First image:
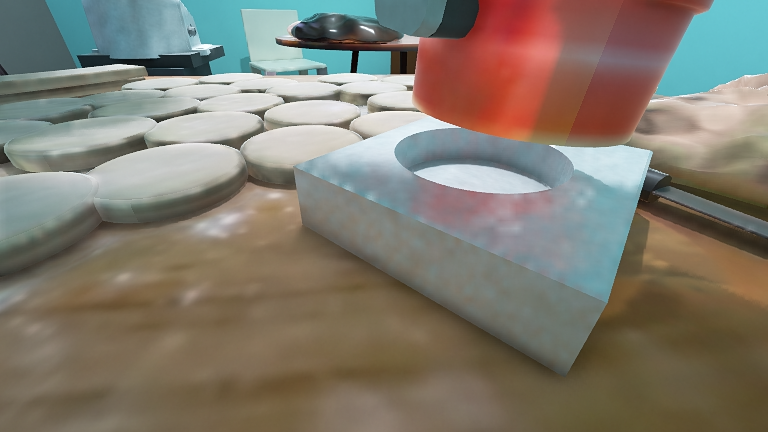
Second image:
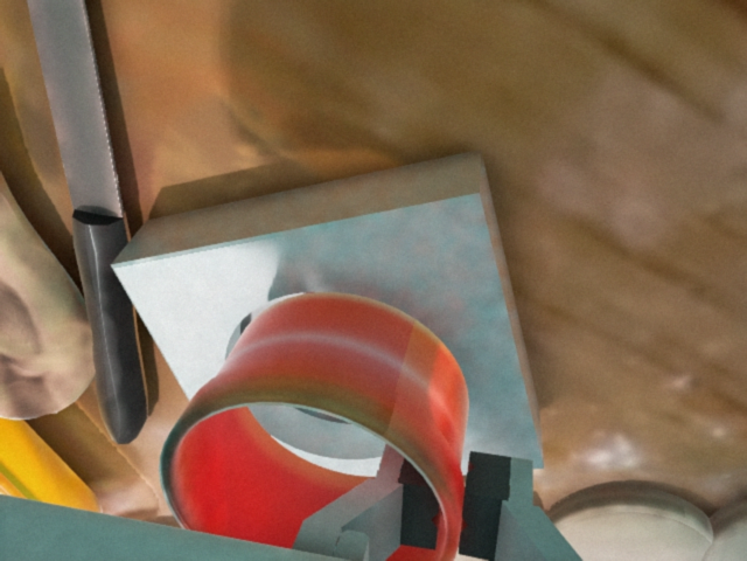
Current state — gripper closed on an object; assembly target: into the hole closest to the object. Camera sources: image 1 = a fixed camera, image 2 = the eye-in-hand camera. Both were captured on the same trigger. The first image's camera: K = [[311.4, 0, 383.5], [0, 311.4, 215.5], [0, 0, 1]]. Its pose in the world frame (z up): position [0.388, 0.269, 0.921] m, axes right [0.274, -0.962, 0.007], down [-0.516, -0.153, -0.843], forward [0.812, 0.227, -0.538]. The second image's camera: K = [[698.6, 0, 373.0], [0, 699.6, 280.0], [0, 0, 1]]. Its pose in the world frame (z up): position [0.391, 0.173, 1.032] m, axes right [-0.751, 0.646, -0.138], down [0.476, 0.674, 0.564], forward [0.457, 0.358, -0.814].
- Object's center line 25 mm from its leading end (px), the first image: (539, 21)
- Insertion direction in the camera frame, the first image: [-0.01, 0.84, 0.54]
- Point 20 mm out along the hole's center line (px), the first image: (488, 102)
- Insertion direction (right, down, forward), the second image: [0.14, -0.56, 0.81]
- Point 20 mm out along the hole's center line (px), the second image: (321, 430)
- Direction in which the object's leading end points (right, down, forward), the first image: [-0.09, 0.85, 0.53]
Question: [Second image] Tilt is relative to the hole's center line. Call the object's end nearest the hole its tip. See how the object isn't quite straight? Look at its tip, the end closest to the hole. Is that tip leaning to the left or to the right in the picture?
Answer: Right
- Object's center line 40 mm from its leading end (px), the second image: (304, 511)
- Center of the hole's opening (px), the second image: (333, 383)
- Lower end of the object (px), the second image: (347, 393)
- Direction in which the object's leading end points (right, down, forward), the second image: [0.21, -0.53, 0.82]
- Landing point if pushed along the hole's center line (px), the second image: (359, 343)
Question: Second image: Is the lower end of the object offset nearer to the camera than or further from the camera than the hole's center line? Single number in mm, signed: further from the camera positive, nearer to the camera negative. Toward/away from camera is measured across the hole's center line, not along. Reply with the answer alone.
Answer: -18.2
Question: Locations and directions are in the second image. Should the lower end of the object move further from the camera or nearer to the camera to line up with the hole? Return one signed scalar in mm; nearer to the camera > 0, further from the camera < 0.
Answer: -18.2
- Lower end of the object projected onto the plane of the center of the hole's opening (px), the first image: (498, 172)
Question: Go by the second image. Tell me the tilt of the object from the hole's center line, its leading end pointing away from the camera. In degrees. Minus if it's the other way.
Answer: 1
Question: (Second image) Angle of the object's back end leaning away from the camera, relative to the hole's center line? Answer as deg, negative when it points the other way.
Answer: -1
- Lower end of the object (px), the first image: (512, 112)
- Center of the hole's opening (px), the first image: (479, 153)
